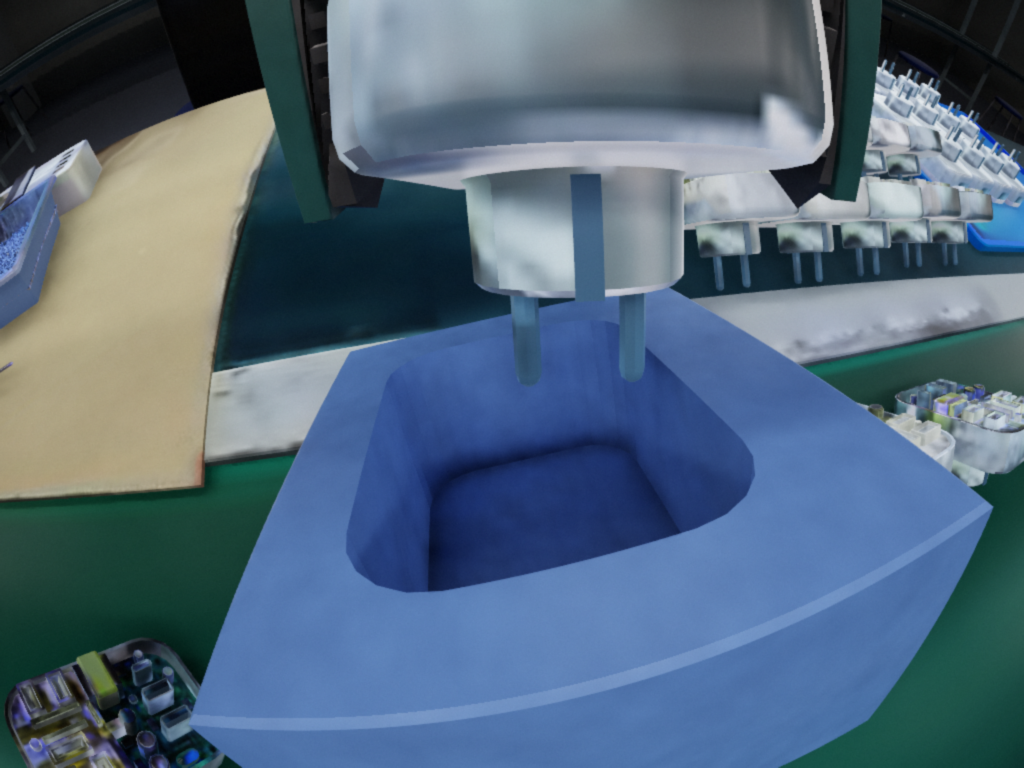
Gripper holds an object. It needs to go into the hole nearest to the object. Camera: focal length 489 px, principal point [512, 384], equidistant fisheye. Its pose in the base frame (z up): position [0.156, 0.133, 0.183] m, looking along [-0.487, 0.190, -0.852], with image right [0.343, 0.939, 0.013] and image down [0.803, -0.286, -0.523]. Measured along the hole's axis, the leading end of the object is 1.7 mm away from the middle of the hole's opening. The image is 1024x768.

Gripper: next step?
Swing the object's back end 7 degrees left and 4 degrees to the near side, pivoting on its leading end. Roll it 9 degrees counterclockwise, as seen from its back end. Shift the object 11.2 mm left and 1.5 mm to the near side. Then slide it straight in.

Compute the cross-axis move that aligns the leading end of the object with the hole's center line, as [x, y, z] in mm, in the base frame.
[-1.5, -11.1, -1.1]

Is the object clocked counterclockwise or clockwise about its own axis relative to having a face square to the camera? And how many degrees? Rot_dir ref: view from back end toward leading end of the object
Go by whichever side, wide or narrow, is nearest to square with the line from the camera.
5 degrees counterclockwise

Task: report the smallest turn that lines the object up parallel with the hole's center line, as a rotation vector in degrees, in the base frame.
[6, 2, 5]

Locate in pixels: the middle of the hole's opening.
[522, 404]

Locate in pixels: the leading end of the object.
[581, 382]

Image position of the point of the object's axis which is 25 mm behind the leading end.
[577, 244]

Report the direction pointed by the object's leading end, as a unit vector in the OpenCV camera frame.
[0.06, 0.93, 0.35]

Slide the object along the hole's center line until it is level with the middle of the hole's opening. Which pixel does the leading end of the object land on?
[582, 390]
